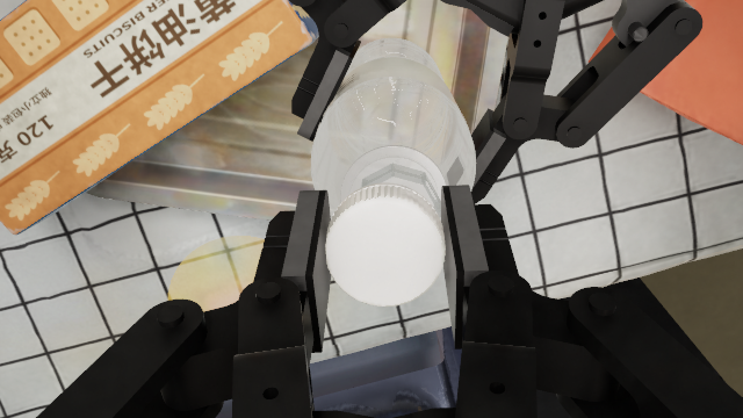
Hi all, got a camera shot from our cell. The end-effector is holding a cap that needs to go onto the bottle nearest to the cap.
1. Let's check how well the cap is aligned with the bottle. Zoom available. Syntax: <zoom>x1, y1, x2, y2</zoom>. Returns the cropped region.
<zoom>290, 110, 520, 340</zoom>
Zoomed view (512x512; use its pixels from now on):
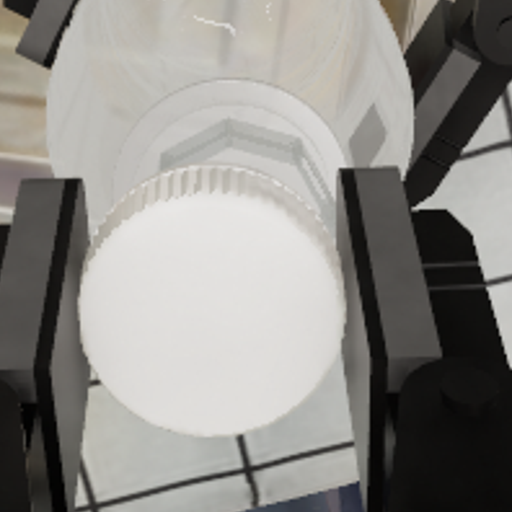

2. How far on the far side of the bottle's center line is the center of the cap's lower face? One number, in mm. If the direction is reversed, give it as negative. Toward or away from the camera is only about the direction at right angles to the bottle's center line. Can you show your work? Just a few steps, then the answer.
Leading end at [212, 280], bottle at [239, 231]
Gap along the axis ≈ 10.3 mm
Pushed straight on, it lands at [212, 249]
Its miss has a component of 18.0 px farther from the camera
Scale that way ≈ 7.74 px/mm
Offset = 18.0 / 7.74 = 2.3 mm
So: 2.3

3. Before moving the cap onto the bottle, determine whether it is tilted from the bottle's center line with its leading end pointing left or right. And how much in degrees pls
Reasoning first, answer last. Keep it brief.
Leading end at [212, 280]
10 mm back along its center line: [211, 314]
If it were straight, that would be at [212, 313]
The difference has a component of 0.7 px left
At about 9.14 px/mm, that's 0.7 / 9.14 = 0.1 mm
Its tail end leans asin(0.1 / 10) = 1° that way, so its leading end points right
So: 1° right

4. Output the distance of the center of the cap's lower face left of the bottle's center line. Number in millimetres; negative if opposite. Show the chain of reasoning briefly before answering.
Leading end at [212, 280], bottle at [239, 231]
Gap along the axis ≈ 10.3 mm
Pushed straight on, it lands at [212, 249]
Its miss has a component of 27.3 px left
Scale that way ≈ 8.22 px/mm
Offset = 27.3 / 8.22 = 3.3 mm
So: 3.3
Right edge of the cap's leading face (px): [339, 278]
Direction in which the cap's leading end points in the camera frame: [0.03, -0.34, 0.94]
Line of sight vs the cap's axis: 22°
